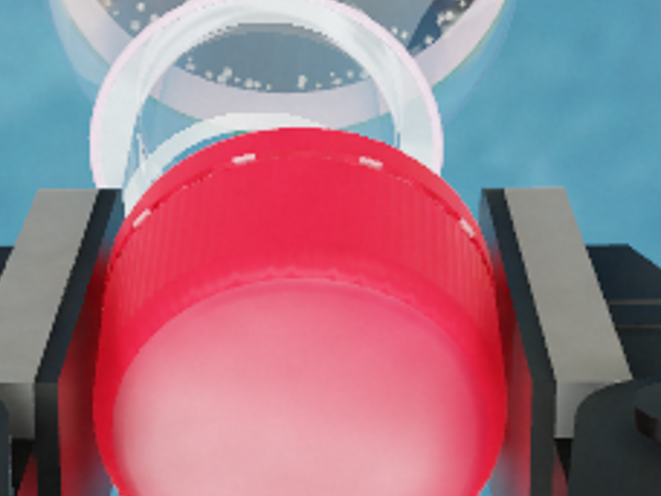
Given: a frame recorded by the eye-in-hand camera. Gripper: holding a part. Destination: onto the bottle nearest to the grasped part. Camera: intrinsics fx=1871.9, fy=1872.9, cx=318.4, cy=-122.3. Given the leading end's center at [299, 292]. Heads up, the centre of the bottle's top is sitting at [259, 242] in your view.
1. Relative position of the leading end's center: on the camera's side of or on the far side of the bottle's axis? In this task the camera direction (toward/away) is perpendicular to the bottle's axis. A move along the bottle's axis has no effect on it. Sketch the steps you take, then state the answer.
Leading end at [299, 292], bottle at [259, 242]
Gap along the axis ≈ 11.2 mm
Pushed straight on, it lands at [302, 220]
Its miss has a component of 24.0 px towards the camera
Scale that way ≈ 10.34 px/mm
Offset = 24.0 / 10.34 = 2.3 mm
Answer: Camera's side
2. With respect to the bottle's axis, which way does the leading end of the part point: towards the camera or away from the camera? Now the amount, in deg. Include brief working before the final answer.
If it were straight, the part would be seen about 32° from end-on
It's seen about 36° from end-on
Its back end leans 36 - 32 = 4° away from the camera, so its leading end points towards the camera
Answer: Towards, 4°
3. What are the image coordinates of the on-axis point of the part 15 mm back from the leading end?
[300, 417]
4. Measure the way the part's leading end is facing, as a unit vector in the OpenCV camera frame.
[-0.01, -0.40, 0.92]
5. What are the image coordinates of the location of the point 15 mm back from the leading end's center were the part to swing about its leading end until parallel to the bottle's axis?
[295, 405]
